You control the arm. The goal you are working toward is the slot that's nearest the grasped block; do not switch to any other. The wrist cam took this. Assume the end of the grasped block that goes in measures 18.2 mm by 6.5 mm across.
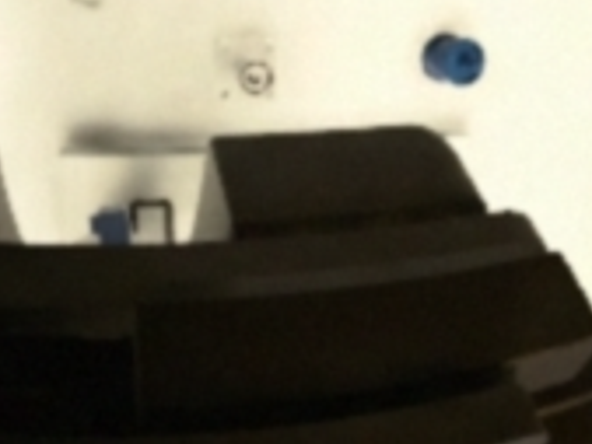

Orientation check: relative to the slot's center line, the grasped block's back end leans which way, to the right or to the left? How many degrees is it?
Hard to tell from this view: probably between 18° left and 15° right. I'd look again from closer, or from another side.
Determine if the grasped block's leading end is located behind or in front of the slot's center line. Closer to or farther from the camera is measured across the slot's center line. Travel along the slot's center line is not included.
In front
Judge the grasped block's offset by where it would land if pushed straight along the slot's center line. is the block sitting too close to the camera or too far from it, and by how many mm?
too close to the camera, 2.5 mm
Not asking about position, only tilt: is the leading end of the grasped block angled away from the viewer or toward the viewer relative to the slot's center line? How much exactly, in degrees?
Hard to tell from this view: somewhere between 11° toward and 22° away. A closer look or another angle would help.
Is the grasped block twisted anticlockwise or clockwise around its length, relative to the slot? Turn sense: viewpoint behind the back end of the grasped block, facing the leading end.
Anticlockwise
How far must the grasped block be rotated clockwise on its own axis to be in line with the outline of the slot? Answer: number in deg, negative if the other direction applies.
9
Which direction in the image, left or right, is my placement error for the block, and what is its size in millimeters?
Left, 9.3 mm
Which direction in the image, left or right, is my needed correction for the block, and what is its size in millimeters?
Right, 9.3 mm
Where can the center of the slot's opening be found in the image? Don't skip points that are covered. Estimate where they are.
[151, 240]
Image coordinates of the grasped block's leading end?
[116, 238]
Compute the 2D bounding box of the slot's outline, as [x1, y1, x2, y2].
[136, 206, 165, 272]
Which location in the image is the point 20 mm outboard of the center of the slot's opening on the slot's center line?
[154, 270]
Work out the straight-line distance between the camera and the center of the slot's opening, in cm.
18.5 cm
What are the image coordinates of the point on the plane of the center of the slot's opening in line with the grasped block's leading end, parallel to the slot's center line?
[116, 232]
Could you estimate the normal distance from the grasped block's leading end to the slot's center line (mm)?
9.6 mm
